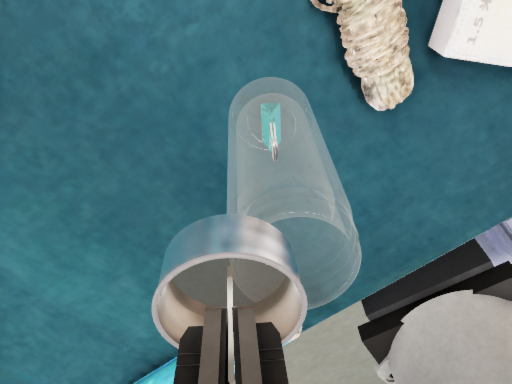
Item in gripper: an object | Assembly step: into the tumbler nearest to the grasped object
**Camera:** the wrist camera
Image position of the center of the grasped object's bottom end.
(229, 266)

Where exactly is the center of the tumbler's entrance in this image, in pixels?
(296, 265)

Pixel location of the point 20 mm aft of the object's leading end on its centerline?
(230, 308)

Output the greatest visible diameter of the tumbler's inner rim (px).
117

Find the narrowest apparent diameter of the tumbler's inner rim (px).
88

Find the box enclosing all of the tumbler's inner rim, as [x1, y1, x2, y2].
[238, 217, 354, 307]

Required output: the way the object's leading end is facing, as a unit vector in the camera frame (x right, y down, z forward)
[-0.06, -0.55, 0.83]

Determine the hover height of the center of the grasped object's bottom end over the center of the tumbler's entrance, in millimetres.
35.9

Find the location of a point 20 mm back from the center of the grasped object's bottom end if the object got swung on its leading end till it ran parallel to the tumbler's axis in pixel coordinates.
(229, 306)

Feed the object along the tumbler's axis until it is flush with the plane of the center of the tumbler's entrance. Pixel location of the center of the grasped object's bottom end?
(230, 211)

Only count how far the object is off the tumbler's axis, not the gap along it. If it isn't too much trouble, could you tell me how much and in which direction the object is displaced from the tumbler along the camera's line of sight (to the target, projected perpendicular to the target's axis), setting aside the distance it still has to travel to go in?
33.8 mm toward the camera

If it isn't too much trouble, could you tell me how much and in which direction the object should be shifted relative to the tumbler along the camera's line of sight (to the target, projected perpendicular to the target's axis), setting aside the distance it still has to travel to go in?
33.8 mm away from the camera

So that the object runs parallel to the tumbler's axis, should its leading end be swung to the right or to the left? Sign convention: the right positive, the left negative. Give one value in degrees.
1

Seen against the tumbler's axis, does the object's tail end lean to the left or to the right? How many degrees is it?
1° right

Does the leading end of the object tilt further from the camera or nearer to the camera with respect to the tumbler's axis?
nearer
